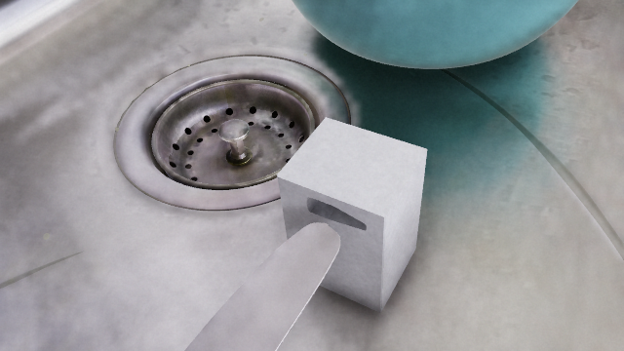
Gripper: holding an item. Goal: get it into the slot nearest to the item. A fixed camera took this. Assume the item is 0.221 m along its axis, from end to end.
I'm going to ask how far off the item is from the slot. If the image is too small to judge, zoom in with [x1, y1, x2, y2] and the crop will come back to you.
[190, 91, 450, 351]
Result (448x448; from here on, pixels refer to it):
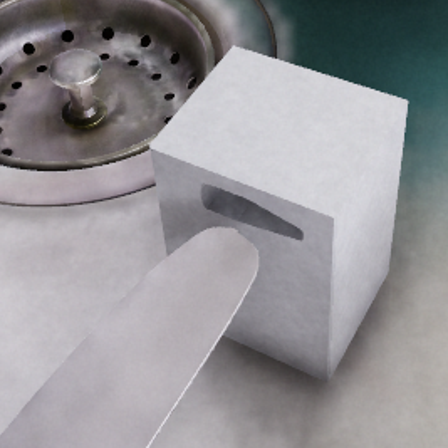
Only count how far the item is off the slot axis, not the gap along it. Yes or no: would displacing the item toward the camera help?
No
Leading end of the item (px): [237, 231]
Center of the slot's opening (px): [250, 213]
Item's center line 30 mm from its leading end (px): [133, 376]
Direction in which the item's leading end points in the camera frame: [0.51, -0.64, 0.58]
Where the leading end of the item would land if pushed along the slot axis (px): [259, 200]
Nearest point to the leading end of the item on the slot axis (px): [229, 244]
